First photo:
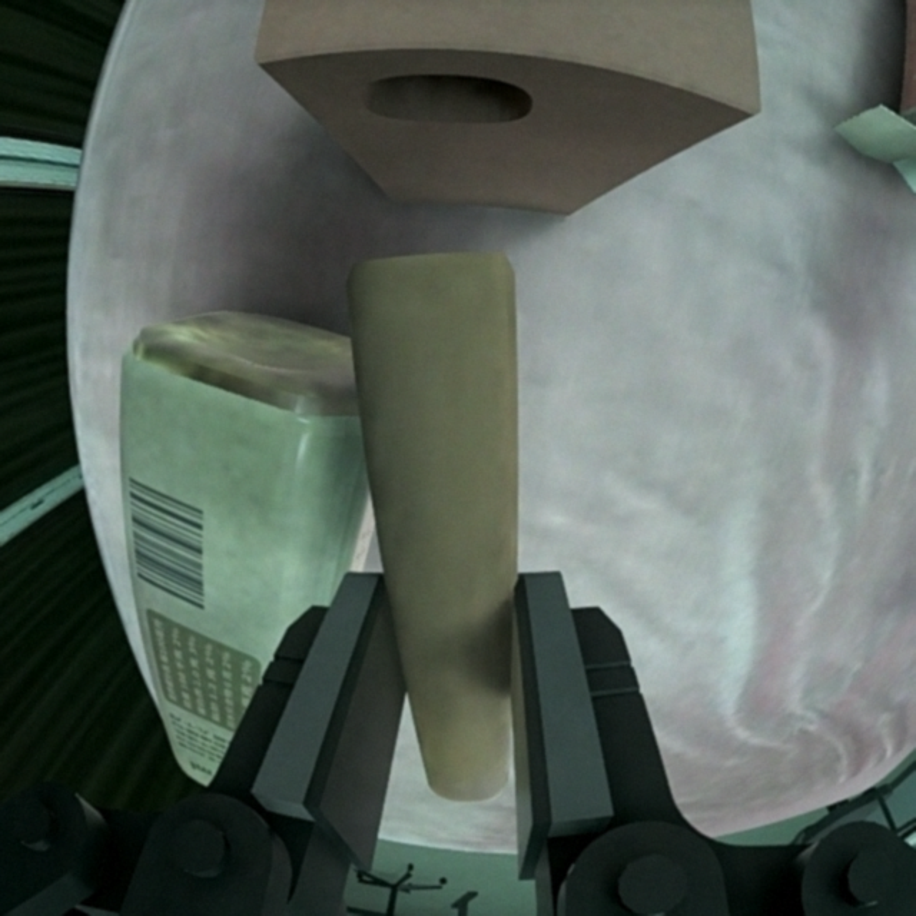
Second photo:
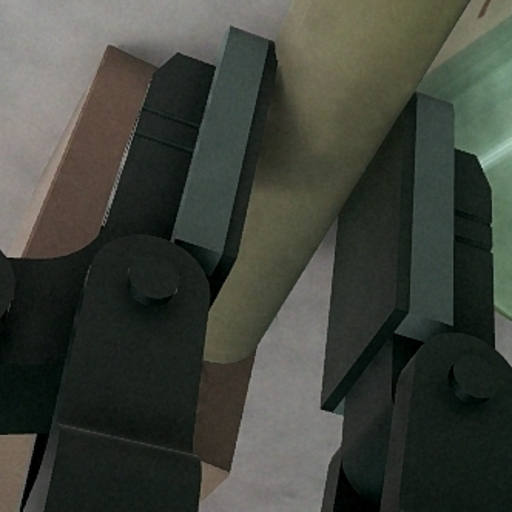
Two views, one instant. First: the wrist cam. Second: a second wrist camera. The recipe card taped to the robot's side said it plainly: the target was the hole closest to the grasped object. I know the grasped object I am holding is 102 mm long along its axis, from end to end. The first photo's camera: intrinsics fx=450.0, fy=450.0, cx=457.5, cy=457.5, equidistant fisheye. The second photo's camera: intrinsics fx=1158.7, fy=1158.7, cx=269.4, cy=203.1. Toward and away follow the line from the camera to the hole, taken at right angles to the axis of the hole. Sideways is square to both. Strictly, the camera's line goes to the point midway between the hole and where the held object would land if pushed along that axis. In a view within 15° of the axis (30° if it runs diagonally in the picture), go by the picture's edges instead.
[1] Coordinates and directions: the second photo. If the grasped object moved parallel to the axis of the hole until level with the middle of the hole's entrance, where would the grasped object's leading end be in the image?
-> (162, 377)

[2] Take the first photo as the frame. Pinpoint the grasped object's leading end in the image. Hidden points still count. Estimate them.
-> (429, 257)

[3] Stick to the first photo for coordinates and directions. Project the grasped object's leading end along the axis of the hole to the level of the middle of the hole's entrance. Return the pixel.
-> (441, 100)

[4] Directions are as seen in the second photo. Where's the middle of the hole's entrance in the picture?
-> (159, 375)

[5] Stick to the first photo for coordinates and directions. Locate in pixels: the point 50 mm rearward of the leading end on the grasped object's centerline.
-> (455, 626)

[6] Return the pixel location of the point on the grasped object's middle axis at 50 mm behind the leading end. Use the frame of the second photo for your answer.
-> (311, 125)

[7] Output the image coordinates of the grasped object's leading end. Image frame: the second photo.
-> (203, 326)

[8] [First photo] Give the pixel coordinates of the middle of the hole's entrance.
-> (445, 101)

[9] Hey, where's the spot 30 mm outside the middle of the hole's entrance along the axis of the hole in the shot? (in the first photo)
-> (427, 363)

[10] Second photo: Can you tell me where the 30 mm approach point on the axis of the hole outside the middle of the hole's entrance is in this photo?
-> (230, 288)

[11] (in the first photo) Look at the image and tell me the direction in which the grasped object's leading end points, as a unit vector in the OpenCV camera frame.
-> [-0.05, -0.92, -0.38]

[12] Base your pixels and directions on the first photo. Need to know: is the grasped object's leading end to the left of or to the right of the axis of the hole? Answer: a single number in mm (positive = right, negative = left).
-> -0.5

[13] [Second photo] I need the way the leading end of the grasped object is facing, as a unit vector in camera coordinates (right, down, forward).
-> [-0.32, 0.60, 0.73]

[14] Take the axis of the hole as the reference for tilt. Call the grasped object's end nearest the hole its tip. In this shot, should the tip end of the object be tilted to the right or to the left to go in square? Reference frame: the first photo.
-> It should be tilted to the right.
